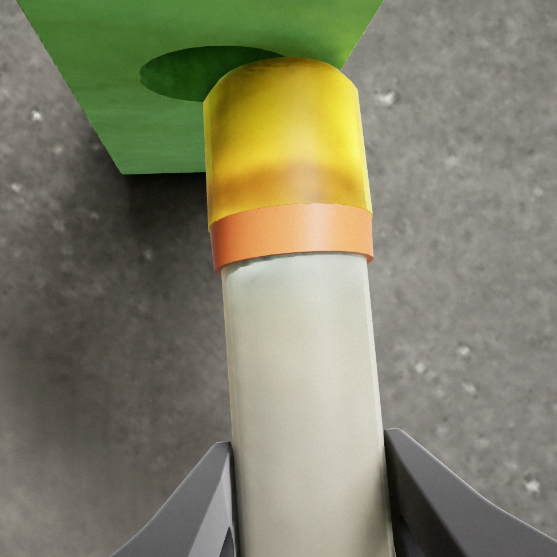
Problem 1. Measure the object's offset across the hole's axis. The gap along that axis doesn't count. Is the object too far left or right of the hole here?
right
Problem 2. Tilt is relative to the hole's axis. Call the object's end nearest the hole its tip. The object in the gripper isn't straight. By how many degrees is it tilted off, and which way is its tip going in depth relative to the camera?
6°, tip away from the camera
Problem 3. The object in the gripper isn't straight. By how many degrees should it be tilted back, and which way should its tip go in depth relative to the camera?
6°, tip toward the camera
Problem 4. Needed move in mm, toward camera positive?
-4.3 mm
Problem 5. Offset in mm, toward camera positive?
4.3 mm
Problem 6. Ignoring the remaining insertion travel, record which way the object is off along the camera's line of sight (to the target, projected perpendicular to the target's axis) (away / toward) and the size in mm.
Toward, 4.3 mm
